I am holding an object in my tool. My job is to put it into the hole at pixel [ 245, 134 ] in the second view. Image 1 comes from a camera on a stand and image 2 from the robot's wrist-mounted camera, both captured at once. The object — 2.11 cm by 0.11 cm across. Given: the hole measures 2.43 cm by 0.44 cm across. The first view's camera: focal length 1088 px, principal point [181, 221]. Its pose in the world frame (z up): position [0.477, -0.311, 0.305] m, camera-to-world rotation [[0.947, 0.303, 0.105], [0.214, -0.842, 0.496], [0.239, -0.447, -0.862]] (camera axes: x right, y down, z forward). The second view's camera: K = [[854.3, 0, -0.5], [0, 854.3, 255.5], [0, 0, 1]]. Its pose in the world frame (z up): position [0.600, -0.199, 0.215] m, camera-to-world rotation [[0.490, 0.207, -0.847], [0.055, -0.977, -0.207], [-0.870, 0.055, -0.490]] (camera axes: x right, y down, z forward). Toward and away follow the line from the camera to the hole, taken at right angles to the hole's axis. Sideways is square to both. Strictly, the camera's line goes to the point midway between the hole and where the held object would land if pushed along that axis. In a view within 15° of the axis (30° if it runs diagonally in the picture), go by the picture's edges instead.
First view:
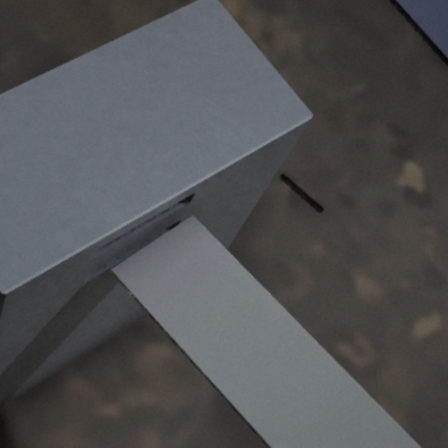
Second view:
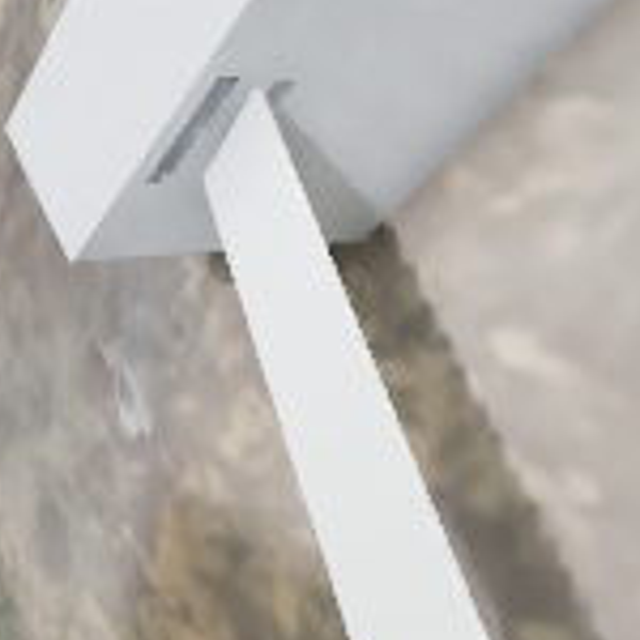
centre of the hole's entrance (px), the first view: [133, 251]
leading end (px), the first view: [152, 243]
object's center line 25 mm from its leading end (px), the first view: [231, 326]
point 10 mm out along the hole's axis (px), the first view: [161, 289]
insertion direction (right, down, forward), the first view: [-0.59, -0.77, 0.24]
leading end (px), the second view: [230, 136]
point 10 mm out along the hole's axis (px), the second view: [275, 177]
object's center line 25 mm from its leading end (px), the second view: [273, 254]
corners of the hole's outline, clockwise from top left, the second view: [277, 79], [297, 80], [217, 182], [198, 182]
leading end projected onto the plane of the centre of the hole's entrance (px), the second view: [223, 126]
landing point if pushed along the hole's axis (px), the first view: [145, 234]
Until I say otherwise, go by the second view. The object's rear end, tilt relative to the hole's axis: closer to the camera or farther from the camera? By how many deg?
12.4° closer
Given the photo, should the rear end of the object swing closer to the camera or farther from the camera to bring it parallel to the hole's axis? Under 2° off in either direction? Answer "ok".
farther
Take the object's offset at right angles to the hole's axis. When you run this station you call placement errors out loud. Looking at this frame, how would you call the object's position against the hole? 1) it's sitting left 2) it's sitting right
1
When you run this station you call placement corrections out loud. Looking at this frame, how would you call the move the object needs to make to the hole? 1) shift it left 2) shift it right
2
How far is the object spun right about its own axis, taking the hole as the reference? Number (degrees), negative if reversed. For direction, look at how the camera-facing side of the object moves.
-8.5
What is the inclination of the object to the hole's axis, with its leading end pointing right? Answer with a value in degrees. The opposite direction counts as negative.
9.7
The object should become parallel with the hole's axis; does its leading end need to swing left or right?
left
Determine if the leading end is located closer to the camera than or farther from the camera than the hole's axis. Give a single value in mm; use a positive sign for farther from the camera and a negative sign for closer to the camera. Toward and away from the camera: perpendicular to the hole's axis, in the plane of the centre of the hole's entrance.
-6.0
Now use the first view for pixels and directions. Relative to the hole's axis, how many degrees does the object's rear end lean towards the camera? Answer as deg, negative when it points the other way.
14.7
